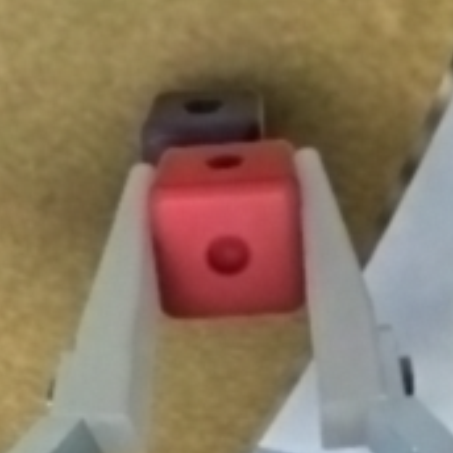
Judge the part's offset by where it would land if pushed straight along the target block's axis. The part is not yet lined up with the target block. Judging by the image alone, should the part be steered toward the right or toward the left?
Toward the left
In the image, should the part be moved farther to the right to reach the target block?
No
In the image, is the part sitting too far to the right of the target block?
Yes
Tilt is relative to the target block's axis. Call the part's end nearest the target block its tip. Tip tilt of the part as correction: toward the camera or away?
As correction, the tip should be tilted 7° toward the camera.
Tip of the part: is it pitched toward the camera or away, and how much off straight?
Away, 7°
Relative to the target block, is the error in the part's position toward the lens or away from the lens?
Toward the lens
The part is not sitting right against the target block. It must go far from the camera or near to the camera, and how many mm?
Far from the camera, by 3.8 mm.
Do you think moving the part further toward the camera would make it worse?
Yes
